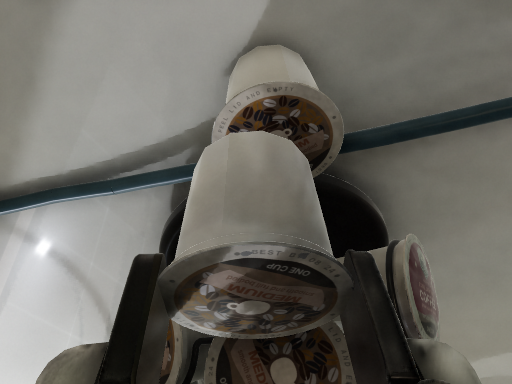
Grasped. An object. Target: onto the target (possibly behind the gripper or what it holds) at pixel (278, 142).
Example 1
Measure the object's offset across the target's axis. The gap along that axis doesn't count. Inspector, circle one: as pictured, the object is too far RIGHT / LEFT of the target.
Left

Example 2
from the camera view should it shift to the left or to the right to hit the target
to the right

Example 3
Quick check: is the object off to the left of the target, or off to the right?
It's off to the left.

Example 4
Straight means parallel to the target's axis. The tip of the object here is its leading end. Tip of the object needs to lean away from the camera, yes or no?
Yes

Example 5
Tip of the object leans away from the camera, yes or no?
No

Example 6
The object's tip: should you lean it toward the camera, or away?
away

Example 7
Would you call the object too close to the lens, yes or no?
Yes

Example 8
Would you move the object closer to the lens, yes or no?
No

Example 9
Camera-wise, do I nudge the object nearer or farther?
farther

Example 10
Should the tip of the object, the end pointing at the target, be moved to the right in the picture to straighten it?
No

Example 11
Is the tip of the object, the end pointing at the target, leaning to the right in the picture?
Yes

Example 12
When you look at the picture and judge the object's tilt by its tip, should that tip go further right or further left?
The tip should go further left.
